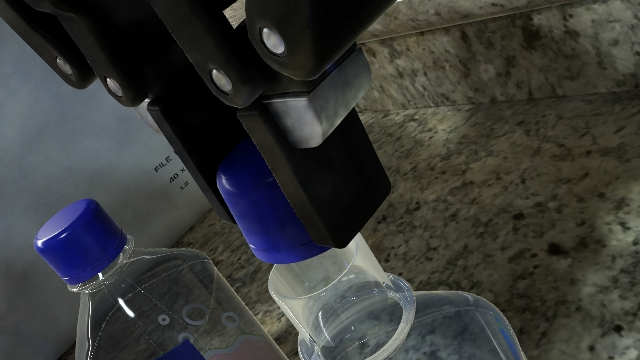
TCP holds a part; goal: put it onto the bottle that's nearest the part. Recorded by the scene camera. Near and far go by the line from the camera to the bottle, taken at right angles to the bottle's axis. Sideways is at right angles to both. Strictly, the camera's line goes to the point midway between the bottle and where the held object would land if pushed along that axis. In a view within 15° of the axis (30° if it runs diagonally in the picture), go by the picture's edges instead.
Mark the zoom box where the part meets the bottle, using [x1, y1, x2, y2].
[150, 110, 380, 340]
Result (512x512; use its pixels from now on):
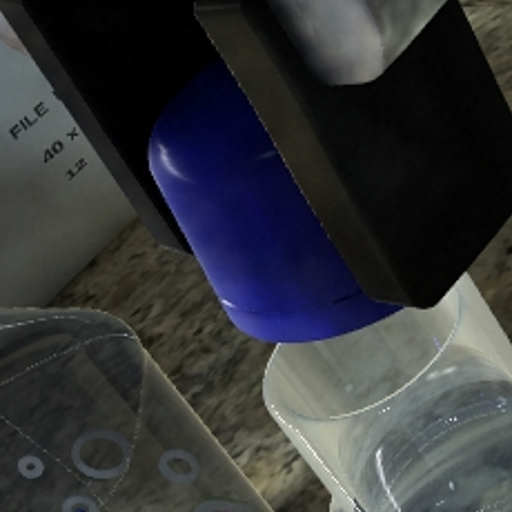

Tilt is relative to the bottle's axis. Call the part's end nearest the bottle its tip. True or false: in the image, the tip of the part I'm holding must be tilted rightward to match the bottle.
True

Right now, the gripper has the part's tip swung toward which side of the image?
Left

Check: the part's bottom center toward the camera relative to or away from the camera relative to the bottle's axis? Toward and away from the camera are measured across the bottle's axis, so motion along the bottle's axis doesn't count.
Away

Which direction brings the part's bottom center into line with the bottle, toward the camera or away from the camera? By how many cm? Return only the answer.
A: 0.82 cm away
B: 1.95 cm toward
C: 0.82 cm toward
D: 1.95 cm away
C

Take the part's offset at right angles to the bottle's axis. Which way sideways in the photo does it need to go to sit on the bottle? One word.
left

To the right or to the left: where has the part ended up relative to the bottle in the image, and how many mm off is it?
To the right, 4.2 mm

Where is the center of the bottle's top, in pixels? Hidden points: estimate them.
[366, 338]

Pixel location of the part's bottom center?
[354, 249]

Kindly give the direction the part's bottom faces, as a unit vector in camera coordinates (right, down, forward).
[0.38, 0.81, 0.45]

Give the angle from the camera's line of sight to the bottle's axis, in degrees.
57°

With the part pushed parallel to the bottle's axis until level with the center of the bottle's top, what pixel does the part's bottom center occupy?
[376, 282]
